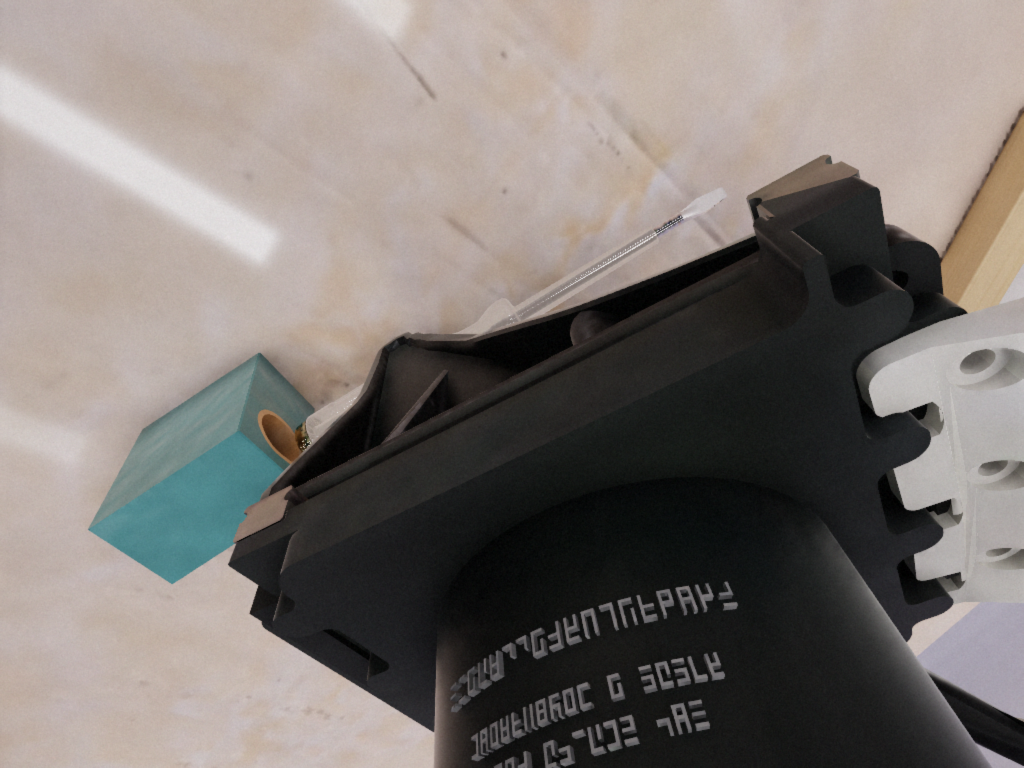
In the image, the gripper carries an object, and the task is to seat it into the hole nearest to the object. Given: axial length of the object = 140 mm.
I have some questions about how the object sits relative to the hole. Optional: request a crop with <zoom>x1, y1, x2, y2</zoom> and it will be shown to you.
<zoom>240, 390, 370, 520</zoom>
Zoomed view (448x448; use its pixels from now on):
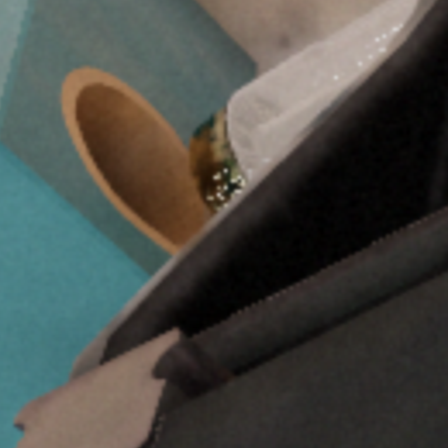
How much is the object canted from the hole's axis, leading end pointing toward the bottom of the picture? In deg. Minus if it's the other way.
-2
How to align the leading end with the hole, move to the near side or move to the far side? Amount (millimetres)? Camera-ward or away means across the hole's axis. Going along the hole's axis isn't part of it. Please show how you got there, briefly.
Leading end at (227, 193), hole at (143, 165)
Gap along the axis ≈ 2.4 mm
Pushed straight in, it lands at (205, 208)
Its miss has a component of 24.2 px to the far side
Scale that way ≈ 4.81 px/mm
Offset = 24.2 / 4.81 = 5.0 mm
=> Near side, 5.0 mm
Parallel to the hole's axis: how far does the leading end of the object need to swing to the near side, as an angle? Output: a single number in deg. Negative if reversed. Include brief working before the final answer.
If it were straight, the object would be seen about 68° from end-on
It's seen about 62° from end-on
Its rear end leans 68 - 62 = 6° to the near side, so its leading end points to the far side
=> 6
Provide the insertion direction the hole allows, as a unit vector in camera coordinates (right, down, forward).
[-0.84, 0.54, 0.03]
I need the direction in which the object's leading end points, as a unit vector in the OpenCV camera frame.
[-0.85, 0.50, 0.13]
